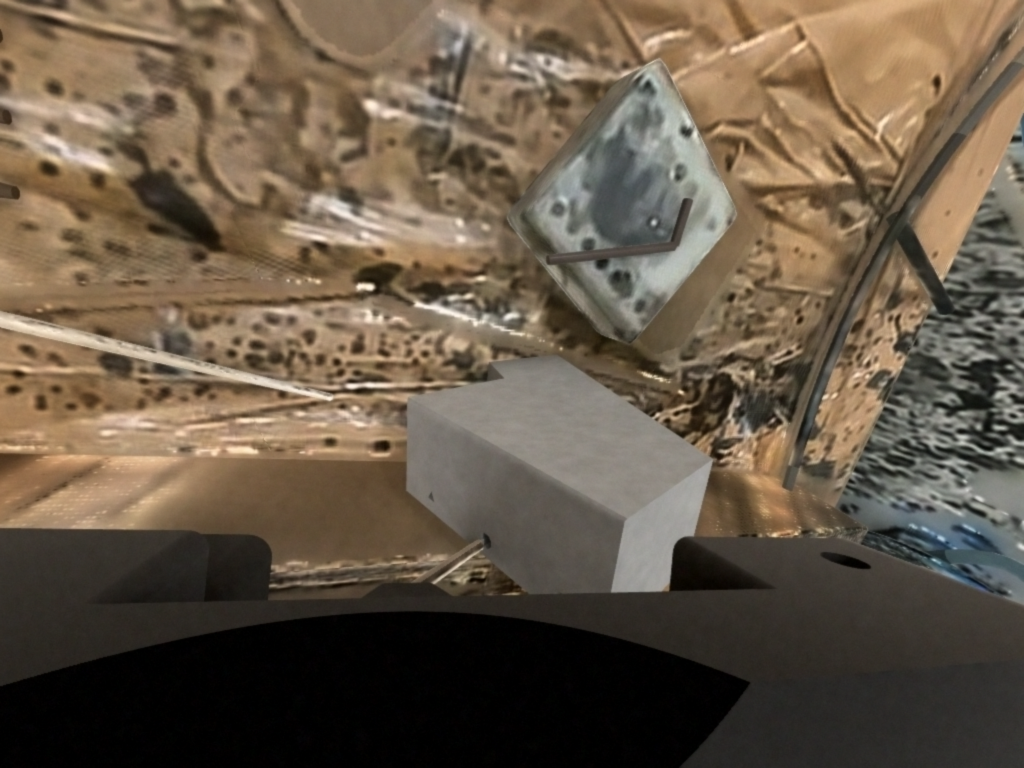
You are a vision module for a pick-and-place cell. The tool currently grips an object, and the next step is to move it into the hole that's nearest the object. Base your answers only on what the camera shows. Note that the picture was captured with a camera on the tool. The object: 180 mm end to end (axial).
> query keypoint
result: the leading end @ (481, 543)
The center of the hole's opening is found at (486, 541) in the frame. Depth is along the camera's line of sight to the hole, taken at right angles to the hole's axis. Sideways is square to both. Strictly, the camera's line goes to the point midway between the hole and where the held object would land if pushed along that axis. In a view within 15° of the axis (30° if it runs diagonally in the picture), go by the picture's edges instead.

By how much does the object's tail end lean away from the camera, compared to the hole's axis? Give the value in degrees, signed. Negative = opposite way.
-7

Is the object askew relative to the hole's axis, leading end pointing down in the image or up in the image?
Up

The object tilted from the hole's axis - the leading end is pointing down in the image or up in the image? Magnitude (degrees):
Up, 5 degrees

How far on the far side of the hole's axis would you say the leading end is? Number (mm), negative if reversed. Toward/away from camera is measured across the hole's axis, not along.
0.5

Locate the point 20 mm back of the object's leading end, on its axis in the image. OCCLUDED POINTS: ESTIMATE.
(435, 574)

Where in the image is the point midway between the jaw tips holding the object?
(405, 605)

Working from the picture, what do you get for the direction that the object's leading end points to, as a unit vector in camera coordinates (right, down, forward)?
[0.61, -0.16, 0.78]

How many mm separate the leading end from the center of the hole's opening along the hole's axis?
1.6 mm

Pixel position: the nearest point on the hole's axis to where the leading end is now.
(482, 543)

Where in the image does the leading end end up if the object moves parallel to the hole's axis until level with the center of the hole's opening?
(485, 541)
